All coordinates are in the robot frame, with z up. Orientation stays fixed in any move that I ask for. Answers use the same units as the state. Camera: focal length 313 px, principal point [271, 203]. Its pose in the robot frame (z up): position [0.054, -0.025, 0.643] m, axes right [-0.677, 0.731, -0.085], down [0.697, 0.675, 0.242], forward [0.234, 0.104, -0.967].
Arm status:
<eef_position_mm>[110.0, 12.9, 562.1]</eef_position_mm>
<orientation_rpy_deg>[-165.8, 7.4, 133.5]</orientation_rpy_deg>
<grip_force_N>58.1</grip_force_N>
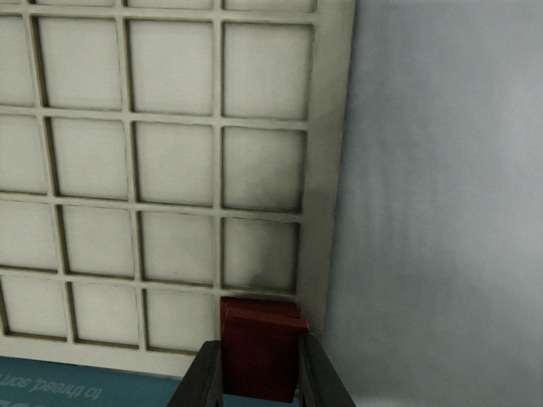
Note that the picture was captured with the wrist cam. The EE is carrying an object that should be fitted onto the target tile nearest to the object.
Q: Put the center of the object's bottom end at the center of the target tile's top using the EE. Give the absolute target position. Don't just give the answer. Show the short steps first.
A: Now at [110.0, 12.9, 562.1]
Move by [1.9, 1.3, -4.0]
x: 110.0 + 1.9 = 111.9
y: 12.9 + 1.3 = 14.2
z: 562.1 - 4.0 = 558.1
Answer: [111.9, 14.2, 558.1]
